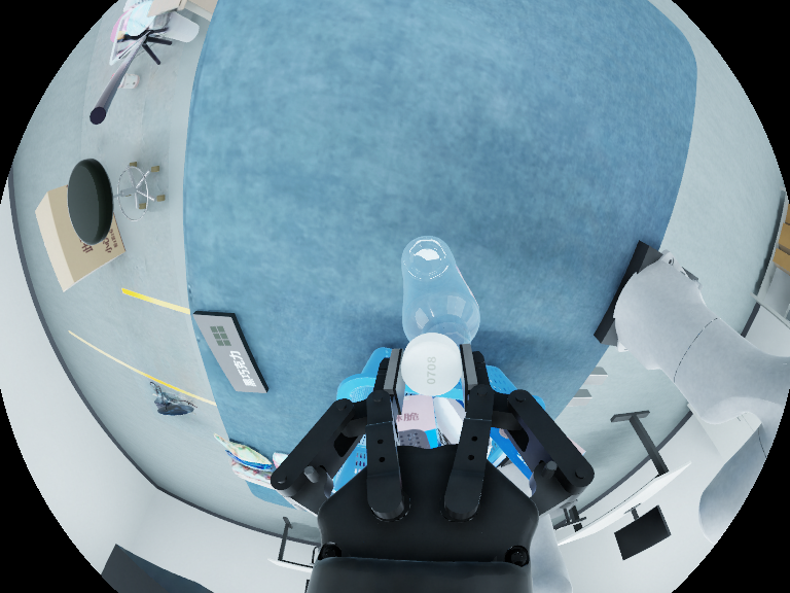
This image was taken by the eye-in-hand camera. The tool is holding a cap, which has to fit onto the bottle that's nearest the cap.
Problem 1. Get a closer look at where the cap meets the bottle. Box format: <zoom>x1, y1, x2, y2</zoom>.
<zoom>360, 300, 510, 450</zoom>
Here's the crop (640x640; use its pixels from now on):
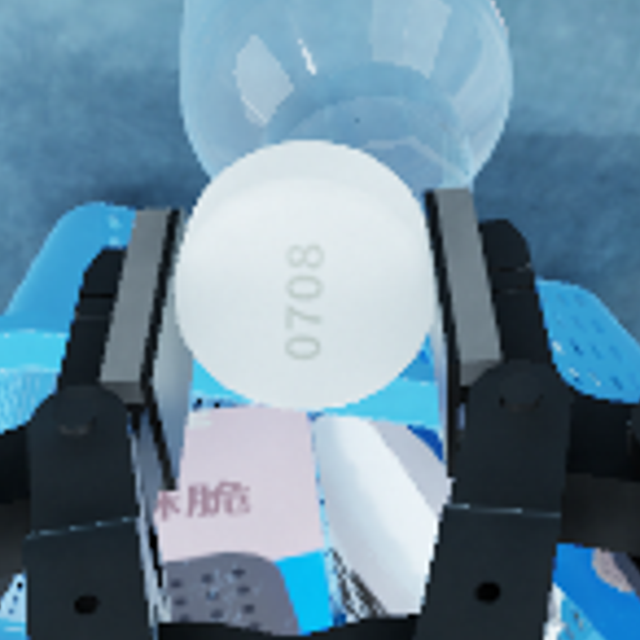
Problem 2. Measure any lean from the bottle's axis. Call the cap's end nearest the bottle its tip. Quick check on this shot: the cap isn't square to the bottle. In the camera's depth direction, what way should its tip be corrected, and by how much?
Toward the camera, 16.9°
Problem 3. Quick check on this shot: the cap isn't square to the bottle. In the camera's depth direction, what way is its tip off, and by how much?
Away from the camera, 16.9°
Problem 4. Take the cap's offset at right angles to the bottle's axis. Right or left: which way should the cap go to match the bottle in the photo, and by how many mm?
Right, 11.2 mm
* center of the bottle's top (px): (376, 216)
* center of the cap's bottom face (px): (307, 251)
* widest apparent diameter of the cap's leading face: 242 px
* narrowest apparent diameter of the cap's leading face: 217 px
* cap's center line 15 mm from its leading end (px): (304, 298)
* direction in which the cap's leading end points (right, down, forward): [0.14, -0.21, 0.97]
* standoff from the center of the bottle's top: 7.4 mm
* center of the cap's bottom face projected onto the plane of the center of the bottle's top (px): (302, 220)
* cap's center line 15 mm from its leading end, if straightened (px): (316, 322)
